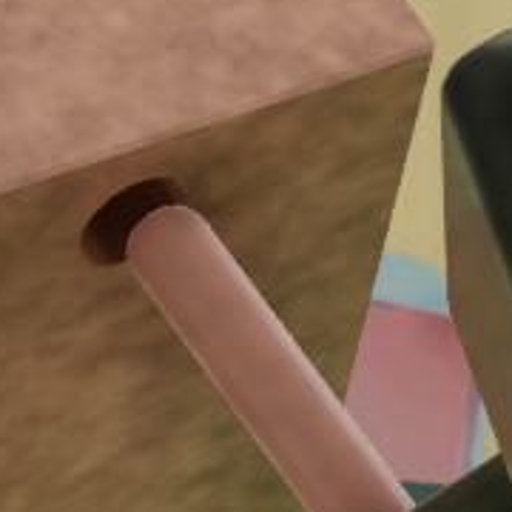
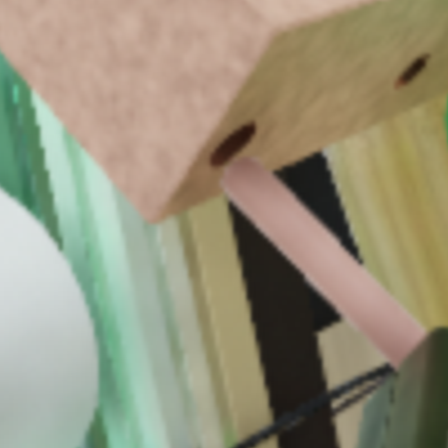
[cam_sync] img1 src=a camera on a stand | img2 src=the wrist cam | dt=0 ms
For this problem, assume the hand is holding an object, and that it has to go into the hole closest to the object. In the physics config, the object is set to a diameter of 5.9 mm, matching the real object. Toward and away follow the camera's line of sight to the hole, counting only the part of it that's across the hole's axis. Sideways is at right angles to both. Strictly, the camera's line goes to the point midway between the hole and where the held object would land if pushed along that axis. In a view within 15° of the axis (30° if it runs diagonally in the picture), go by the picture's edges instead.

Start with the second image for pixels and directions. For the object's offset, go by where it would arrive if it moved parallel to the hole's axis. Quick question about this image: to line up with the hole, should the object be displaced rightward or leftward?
It should be displaced rightward.

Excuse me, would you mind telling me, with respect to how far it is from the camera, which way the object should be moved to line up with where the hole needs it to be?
Farther from the camera

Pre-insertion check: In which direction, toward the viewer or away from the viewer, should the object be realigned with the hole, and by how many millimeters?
Away from the viewer, 1.8 mm
